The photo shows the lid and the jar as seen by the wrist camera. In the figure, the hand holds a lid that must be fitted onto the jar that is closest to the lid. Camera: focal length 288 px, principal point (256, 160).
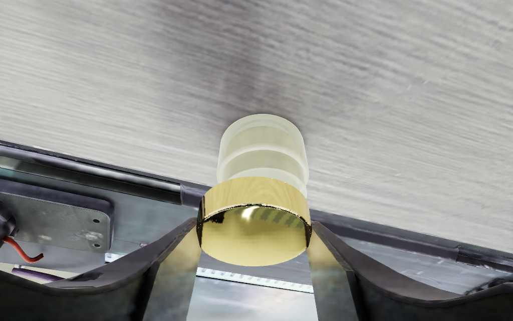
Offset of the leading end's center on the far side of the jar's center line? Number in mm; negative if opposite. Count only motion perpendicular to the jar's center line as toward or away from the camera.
-4.2
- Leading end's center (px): (253, 212)
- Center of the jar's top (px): (263, 197)
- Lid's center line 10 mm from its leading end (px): (253, 229)
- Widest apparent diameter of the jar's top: 88 px
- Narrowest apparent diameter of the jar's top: 55 px
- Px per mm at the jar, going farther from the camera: 1.1
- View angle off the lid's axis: 55 degrees
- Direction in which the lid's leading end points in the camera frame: [0.00, -0.70, 0.71]
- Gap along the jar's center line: 12.7 mm
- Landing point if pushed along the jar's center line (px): (254, 193)
